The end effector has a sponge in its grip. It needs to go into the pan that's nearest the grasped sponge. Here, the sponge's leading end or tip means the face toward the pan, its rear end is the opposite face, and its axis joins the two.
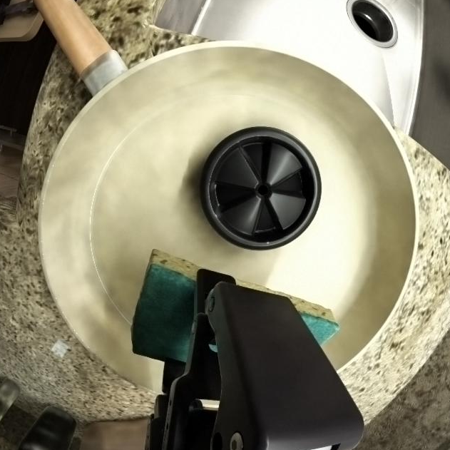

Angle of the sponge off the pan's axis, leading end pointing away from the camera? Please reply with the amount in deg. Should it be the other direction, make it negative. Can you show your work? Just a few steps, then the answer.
If it were straight, the sponge would be seen about 37° from end-on
It's seen about 44° from end-on
Its rear end leans 44 - 37 = 7° away from the camera, so its leading end points toward the camera
=> -7
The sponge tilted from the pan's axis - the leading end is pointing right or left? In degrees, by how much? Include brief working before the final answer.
Leading end at [227, 321]
10 mm back along its center line: [226, 333]
If it were straight, that would be at [227, 331]
The difference has a component of 1.4 px left
At about 1.65 px/mm, that's 1.4 / 1.65 = 0.8 mm
Its rear end leans asin(0.8 / 10) = 5° that way, so its leading end points right
=> right, 5 deg
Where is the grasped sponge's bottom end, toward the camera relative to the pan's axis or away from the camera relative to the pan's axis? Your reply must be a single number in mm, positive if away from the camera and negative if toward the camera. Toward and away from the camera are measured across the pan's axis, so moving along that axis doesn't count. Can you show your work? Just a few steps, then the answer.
Leading end at [227, 321], pan at [237, 277]
Gap along the axis ≈ 10.1 mm
Pushed straight in, it lands at [226, 313]
Its miss has a component of 34.5 px away from the camera
Scale that way ≈ 1.3 px/mm
Offset = 34.5 / 1.3 = 26.5 mm
=> 26.5
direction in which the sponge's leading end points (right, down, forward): [0.13, -0.38, 0.92]
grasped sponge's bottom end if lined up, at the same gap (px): [239, 284]
